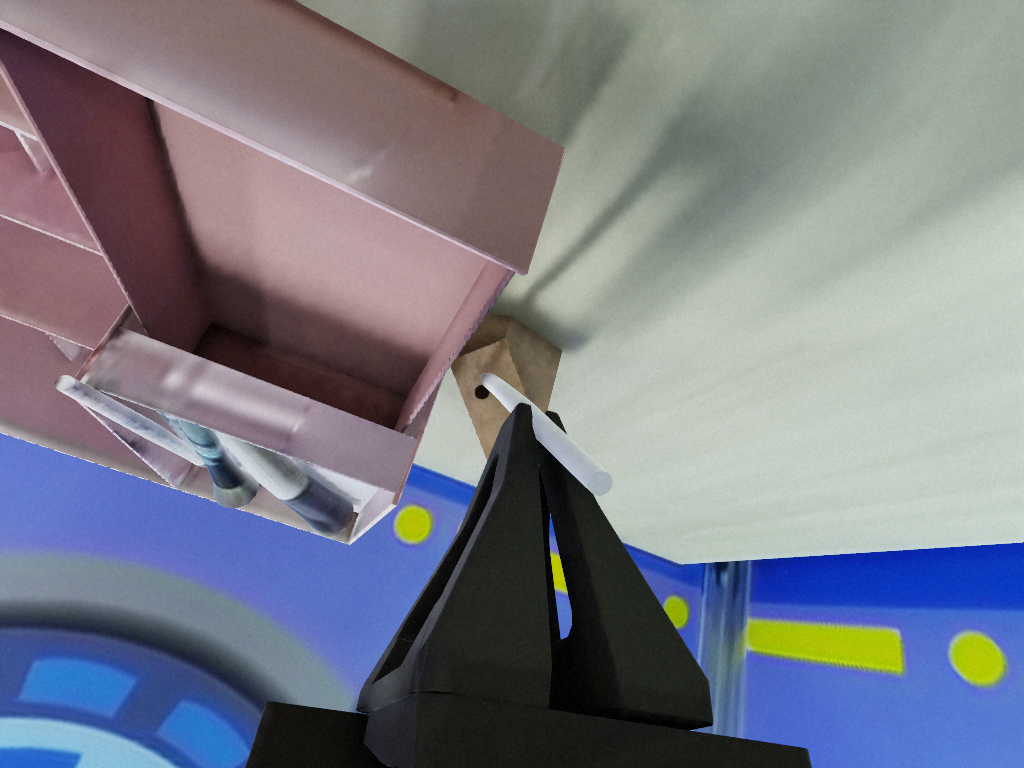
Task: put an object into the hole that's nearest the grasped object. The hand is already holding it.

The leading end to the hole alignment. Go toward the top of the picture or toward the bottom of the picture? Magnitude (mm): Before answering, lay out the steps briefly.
Leading end at (484, 376), hole at (481, 392)
Gap along the axis ≈ 2.9 mm
Pushed straight in, it lands at (484, 376)
Its miss has a component of 16.1 px toward the top of the picture
Scale that way ≈ 2.24 px/mm
Offset = 16.1 / 2.24 = 7.2 mm
So: Down, 7.2 mm

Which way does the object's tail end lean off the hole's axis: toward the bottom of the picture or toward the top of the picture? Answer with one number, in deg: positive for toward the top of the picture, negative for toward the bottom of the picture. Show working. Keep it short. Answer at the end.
Leading end at (484, 376)
50 mm back along its center line: (506, 396)
If it were straight, that would be at (482, 374)
The difference has a component of 21.1 px toward the bottom of the picture
At about 2.87 px/mm, that's 21.1 / 2.87 = 7.4 mm
Its tail end leans asin(7.4 / 50) = 9° that way, so its leading end points toward the top of the picture
So: -9

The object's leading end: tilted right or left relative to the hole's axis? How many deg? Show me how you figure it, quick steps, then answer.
Leading end at (484, 376)
50 mm back along its center line: (506, 396)
If it were straight, that would be at (482, 374)
The difference has a component of 23.9 px right
At about 2.87 px/mm, that's 23.9 / 2.87 = 8.3 mm
Its tail end leans asin(8.3 / 50) = 10° that way, so its leading end points left
So: Left, 10 degrees

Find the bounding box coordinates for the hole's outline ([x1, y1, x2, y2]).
[474, 384, 489, 399]

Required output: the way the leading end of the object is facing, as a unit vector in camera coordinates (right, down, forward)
[-0.21, -0.15, 0.97]
